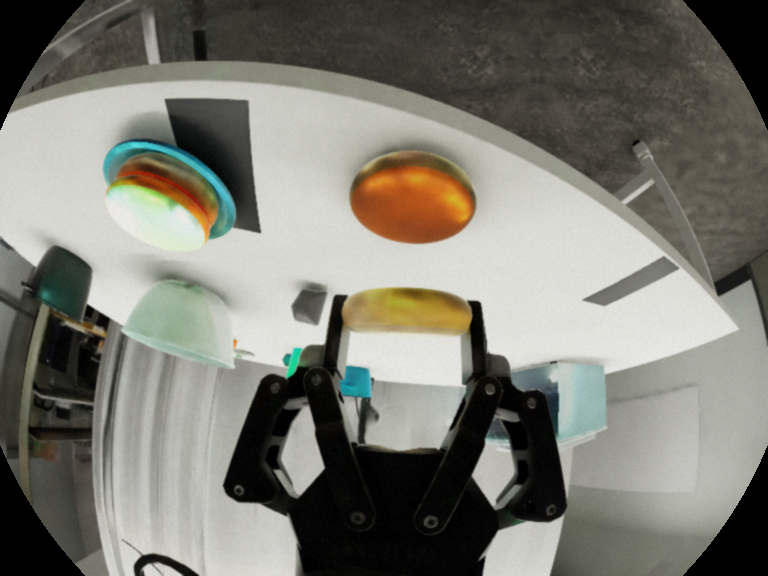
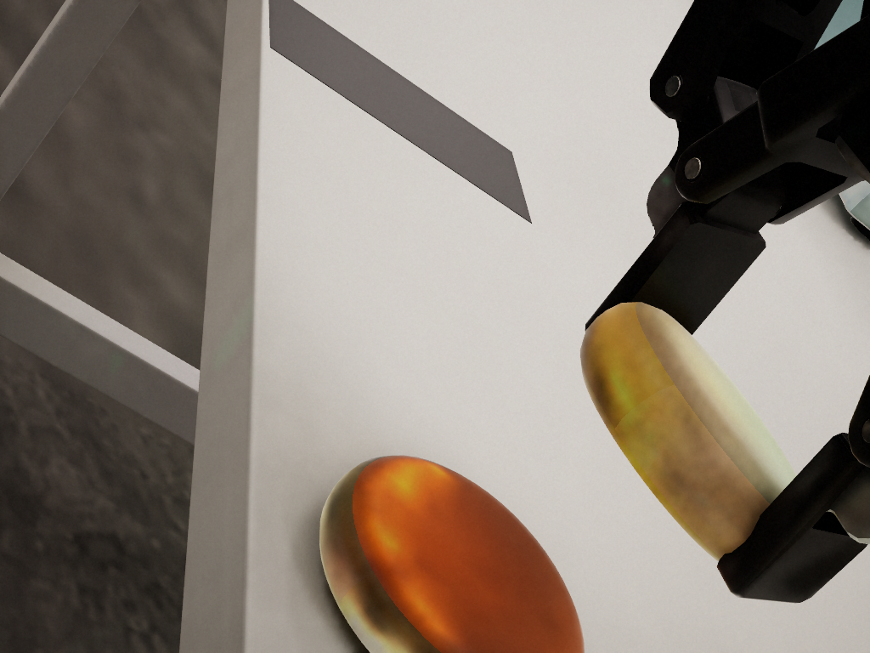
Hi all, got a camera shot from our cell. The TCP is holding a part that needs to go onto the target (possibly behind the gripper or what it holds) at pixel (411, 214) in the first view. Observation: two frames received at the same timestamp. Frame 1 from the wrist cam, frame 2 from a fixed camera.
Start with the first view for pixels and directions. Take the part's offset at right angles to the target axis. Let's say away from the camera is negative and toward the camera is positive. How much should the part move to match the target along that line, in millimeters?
+17 mm
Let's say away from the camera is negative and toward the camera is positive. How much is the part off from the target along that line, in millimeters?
-17 mm
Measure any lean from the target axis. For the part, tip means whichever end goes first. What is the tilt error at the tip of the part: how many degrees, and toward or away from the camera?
12° toward the camera
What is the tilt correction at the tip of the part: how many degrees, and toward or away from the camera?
12° away from the camera
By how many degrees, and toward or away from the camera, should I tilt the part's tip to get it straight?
12 degrees, away from the camera.
